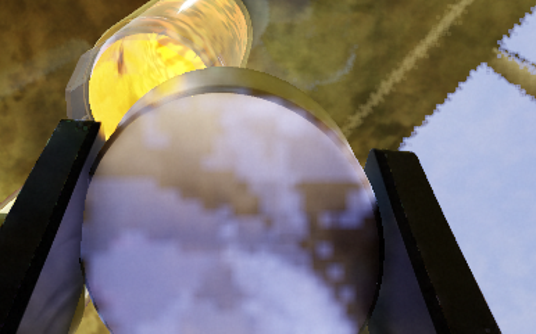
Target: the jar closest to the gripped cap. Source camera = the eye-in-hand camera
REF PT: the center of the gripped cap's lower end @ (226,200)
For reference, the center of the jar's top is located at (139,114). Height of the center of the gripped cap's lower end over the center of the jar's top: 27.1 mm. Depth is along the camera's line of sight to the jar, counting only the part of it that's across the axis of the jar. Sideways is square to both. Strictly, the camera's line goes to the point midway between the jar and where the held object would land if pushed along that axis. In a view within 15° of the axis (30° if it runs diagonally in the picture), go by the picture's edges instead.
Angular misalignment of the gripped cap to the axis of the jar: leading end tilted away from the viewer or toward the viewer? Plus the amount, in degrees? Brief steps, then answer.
If it were straight, the gripped cap would be seen about 33° from end-on
It's seen about 24° from end-on
Its rear end leans 33 - 24 = 9° toward the viewer, so its leading end points away from the viewer
Answer: 9 degrees away

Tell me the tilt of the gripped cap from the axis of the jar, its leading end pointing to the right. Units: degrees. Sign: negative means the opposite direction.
-1

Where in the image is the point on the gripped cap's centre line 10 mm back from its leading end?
(223,230)

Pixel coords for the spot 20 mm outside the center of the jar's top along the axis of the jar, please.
(105,152)

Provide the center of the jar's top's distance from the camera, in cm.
11.3 cm

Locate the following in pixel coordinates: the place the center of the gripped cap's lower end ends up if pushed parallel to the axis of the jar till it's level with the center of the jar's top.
(245,133)
